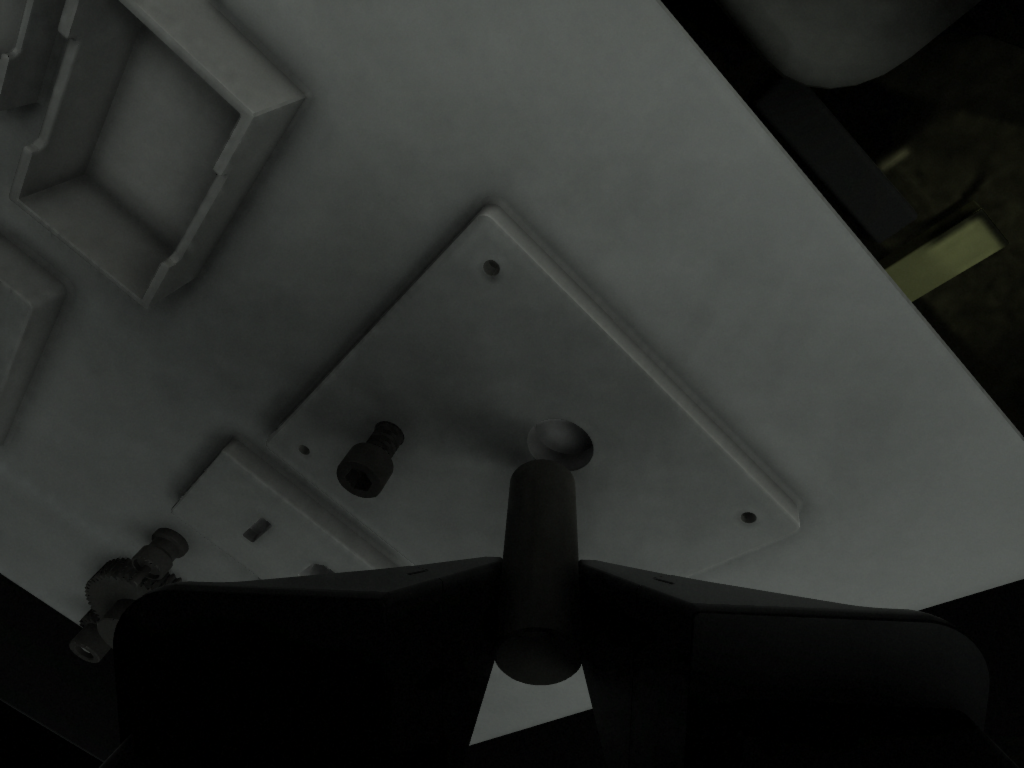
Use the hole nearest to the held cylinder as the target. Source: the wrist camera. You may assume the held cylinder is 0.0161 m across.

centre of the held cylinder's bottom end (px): [542, 484]
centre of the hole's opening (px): [559, 446]
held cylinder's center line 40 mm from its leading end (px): [539, 617]
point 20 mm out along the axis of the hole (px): [542, 500]
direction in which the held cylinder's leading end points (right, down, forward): [0.06, -0.51, 0.86]
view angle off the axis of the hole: 41°
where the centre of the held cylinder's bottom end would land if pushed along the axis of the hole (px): [552, 452]
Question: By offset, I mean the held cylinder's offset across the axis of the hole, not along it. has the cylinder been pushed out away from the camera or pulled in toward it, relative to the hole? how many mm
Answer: pushed out away from the camera, 2.9 mm
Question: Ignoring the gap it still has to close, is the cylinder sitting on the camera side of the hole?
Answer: No
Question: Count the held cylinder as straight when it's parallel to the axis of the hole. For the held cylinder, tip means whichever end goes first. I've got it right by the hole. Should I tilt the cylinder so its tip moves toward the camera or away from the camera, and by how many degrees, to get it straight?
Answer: Tip toward the camera, 7°
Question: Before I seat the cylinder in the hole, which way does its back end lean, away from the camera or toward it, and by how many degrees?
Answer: Toward the camera, by 7 degrees.
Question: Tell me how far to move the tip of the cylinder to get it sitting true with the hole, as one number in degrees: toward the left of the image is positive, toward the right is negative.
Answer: -11°
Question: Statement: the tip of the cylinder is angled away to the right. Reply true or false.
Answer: false
